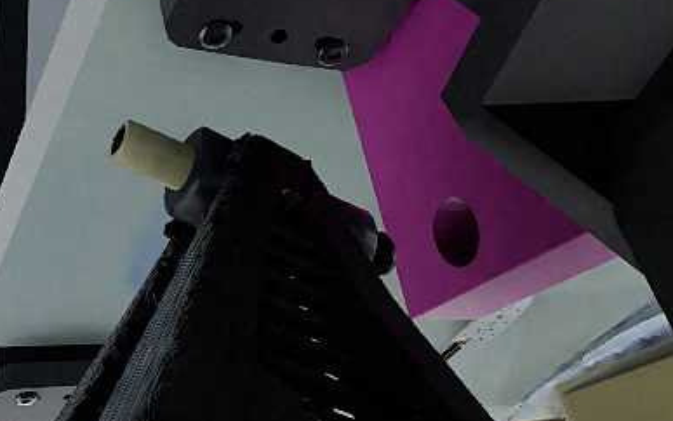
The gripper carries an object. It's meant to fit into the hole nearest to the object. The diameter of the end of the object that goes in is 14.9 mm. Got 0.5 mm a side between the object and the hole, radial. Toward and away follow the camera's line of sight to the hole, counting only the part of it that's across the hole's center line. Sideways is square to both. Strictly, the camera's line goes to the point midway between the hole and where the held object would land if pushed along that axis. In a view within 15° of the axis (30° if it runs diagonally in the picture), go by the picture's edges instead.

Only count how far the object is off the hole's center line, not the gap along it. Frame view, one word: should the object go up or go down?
up
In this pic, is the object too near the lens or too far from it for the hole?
Too near
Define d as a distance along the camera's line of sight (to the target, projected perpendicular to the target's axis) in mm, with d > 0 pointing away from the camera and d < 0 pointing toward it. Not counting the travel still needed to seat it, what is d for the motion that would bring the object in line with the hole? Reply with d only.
7.5
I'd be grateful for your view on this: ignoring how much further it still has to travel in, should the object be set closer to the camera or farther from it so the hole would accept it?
farther
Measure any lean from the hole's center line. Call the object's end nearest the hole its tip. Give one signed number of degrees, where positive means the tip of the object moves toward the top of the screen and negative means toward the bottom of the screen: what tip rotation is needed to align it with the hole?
16
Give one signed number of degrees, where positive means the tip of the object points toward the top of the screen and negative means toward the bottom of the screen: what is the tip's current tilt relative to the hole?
-16
